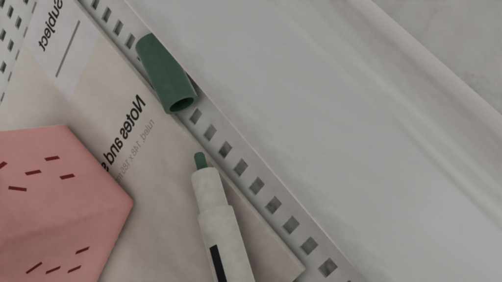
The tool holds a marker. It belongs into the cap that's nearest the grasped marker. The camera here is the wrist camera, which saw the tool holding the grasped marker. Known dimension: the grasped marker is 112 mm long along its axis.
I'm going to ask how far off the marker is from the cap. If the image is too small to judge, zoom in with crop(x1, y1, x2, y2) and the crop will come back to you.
crop(110, 80, 280, 250)
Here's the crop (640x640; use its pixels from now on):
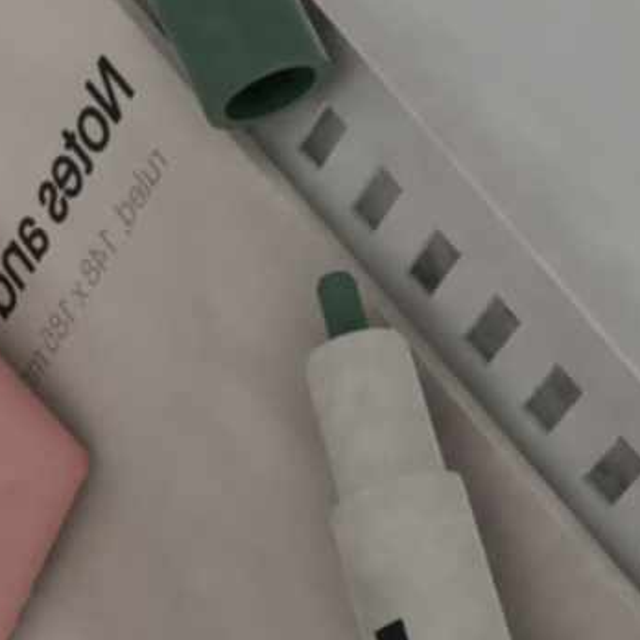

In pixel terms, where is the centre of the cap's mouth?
(270,93)

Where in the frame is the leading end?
(333,274)

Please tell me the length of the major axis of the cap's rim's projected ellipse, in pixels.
100 px

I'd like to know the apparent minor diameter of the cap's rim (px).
36 px

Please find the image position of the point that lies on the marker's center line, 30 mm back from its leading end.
(417,570)

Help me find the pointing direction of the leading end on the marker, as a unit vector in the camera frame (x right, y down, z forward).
[-0.30, -0.86, 0.42]

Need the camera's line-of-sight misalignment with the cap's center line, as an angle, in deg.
68.8 degrees

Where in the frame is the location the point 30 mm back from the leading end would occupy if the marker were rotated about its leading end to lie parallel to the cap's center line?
(472,558)

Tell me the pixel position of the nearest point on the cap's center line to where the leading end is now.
(361,276)

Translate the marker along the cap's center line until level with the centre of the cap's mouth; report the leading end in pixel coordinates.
(240,85)

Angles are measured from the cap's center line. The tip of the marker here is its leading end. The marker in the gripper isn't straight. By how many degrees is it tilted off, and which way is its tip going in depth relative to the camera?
11.1°, tip away from the camera

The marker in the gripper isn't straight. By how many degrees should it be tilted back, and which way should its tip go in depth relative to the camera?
11.1°, tip toward the camera

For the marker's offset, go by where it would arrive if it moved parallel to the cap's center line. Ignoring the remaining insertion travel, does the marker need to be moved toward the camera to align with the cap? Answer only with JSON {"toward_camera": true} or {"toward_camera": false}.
{"toward_camera": false}

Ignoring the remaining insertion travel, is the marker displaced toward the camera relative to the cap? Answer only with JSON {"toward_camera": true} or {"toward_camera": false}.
{"toward_camera": true}

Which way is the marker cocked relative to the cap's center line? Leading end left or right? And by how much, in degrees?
Right, 9.1 degrees

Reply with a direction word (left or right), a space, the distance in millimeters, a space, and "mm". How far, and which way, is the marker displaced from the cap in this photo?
left 2.4 mm

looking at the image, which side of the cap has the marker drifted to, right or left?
left
